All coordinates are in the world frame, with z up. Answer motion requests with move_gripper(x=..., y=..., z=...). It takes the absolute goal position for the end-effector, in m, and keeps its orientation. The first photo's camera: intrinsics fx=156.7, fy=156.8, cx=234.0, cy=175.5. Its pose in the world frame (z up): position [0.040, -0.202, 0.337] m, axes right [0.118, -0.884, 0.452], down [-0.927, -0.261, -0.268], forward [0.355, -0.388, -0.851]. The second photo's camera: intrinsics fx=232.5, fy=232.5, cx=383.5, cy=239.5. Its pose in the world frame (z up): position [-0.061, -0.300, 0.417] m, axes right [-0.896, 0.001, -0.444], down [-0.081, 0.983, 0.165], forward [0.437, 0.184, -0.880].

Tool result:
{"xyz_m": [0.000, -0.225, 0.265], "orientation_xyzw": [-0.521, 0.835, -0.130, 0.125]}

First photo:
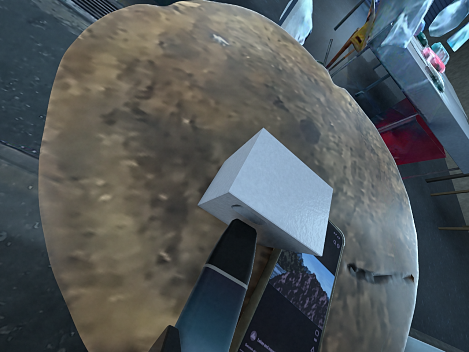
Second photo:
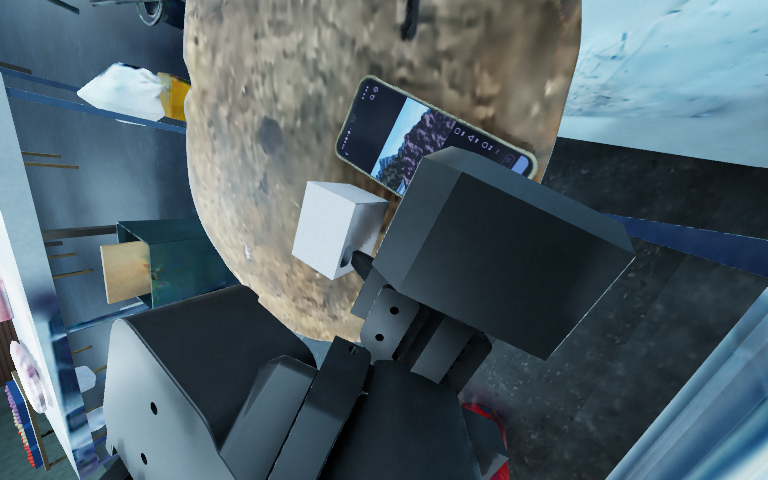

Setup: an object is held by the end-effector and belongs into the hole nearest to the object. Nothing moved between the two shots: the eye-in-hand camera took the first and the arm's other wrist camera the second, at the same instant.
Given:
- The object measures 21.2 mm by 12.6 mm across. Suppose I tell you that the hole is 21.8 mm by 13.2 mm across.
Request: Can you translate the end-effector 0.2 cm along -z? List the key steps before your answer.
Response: Now at [0.000, -0.225, 0.265]
Move by [0.000, 0.000, -0.002]
x: 0.000 + 0.000 = 0.000
y: -0.225 + 0.000 = -0.225
z: 0.265 - 0.002 = 0.263
Final answer: move_gripper(x=0.000, y=-0.225, z=0.263)
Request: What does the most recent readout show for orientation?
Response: [-0.521, 0.835, -0.130, 0.125]
